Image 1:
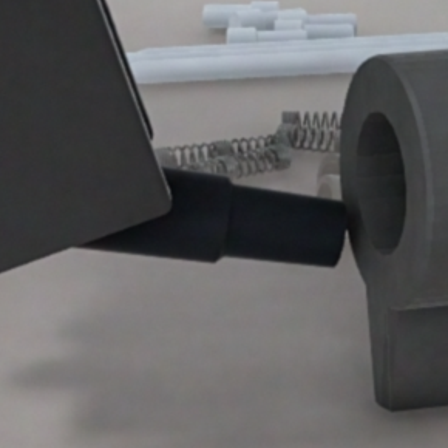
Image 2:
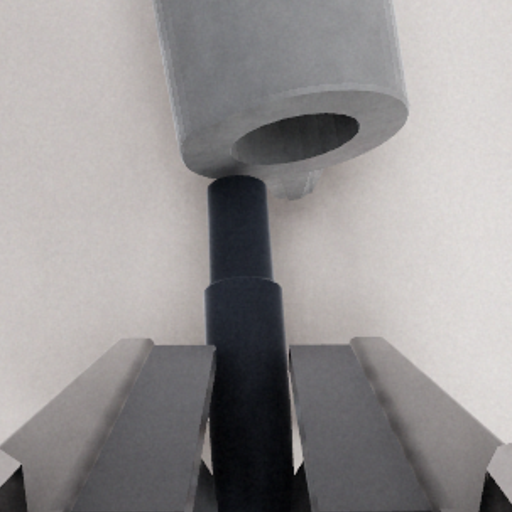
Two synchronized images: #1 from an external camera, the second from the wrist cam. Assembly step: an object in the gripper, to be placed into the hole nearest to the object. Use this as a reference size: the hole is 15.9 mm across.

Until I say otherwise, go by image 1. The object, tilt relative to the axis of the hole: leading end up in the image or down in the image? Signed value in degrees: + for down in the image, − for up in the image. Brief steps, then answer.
Leading end at (336, 234)
10 mm back along its center line: (253, 223)
If it were straight, that would be at (253, 242)
The difference has a component of 18.8 px up in the image
At about 8.67 px/mm, that's 18.8 / 8.67 = 2.2 mm
Its tail end leans asin(2.2 / 10) = 13° that way, so its leading end points down in the image
=> 13
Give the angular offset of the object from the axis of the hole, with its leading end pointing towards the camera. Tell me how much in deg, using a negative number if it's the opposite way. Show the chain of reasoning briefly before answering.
If it were straight, the object would be seen about 72° from end-on
It's seen about 75° from end-on
Its tail end leans 75 - 72 = 3° farther from the camera, so its leading end points closer to the camera
=> 3
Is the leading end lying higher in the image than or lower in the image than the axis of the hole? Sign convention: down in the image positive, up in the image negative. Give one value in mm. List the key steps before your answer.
Leading end at (336, 234), hole at (380, 183)
Gap along the axis ≈ 2.2 mm
Pushed straight in, it lands at (355, 232)
Its miss has a component of 46.5 px down in the image
Scale that way ≈ 8.82 px/mm
Offset = 46.5 / 8.82 = 5.3 mm
=> 5.3
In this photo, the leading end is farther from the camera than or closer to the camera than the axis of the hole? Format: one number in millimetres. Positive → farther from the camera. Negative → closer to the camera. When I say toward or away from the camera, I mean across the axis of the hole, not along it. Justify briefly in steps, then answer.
Image 1: leading end at (336, 234), hole at (380, 183)
Image 2: leading end at (236, 190), hole at (294, 140)
Let g be the gap along the axis, d the offset away from image 1's camera, and s the offset downward in image 1
s ≈ 5.3 mm
In image 1 it looks 5.4 mm out along the axis: 0.94 g + 0.34 d = 5.4
In image 2 it looks -8.6 mm across the axis (right is positive): -0.98 d + 0.22 s = -8.6
Solving: g = 2.1 mm, d = 10.0 mm
=> 10.0
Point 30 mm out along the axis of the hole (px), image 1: (116, 207)
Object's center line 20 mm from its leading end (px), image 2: (245, 337)
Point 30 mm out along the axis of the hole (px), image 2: (336, 384)
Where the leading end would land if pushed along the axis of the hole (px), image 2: (233, 173)
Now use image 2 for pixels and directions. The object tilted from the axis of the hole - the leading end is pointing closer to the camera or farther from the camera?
Farther
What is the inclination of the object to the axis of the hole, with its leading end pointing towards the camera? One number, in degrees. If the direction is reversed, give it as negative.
-11
